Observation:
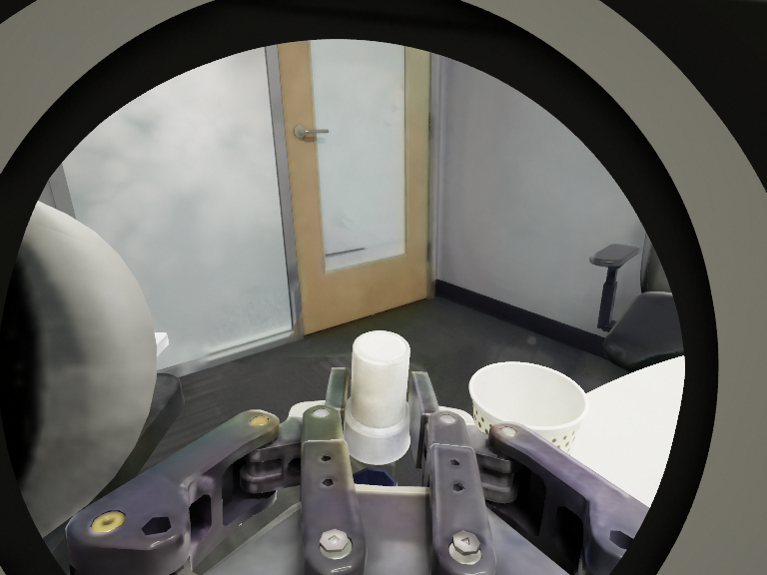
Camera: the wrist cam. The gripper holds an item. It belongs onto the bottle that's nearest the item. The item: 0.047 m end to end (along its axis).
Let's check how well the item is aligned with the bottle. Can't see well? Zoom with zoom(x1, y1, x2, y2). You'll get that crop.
zoom(270, 280, 530, 540)
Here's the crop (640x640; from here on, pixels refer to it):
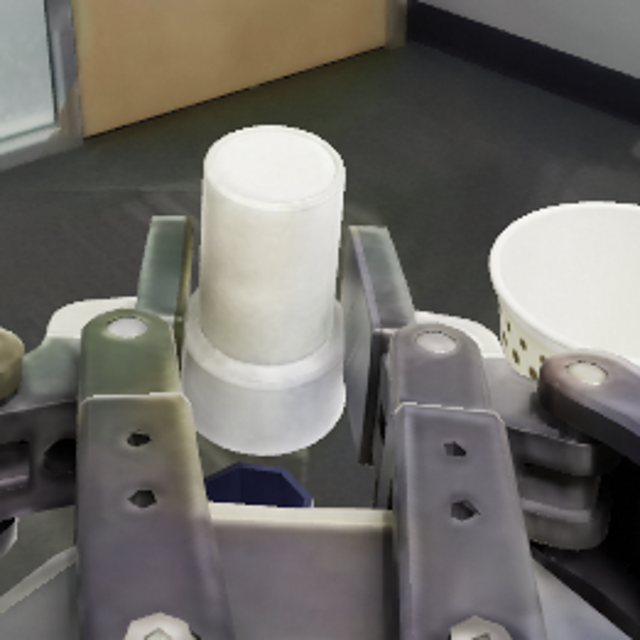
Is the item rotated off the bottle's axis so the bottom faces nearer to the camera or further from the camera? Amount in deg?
further, 9 degrees
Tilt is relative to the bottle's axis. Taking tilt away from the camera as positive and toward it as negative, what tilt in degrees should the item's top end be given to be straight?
+9°
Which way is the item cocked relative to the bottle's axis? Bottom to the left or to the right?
left
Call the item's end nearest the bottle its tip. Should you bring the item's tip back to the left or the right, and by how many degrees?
The right, 4°
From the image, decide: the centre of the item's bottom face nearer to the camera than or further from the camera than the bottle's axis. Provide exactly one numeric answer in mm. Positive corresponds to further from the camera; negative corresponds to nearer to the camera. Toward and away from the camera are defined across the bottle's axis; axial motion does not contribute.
2
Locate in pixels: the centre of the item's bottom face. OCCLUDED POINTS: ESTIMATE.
(260, 388)
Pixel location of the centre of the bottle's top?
(248, 508)
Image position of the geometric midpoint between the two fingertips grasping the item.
(266, 272)
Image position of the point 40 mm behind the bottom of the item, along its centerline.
(273, 200)
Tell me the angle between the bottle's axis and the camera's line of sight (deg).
47 degrees
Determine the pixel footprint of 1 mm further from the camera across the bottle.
4.2
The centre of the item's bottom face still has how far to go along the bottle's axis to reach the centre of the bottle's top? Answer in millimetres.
24 mm
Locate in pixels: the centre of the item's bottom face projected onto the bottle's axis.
(244, 395)
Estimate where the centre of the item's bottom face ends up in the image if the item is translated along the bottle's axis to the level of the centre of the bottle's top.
(264, 500)
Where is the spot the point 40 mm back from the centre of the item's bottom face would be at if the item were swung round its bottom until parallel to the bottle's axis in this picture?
(254, 178)
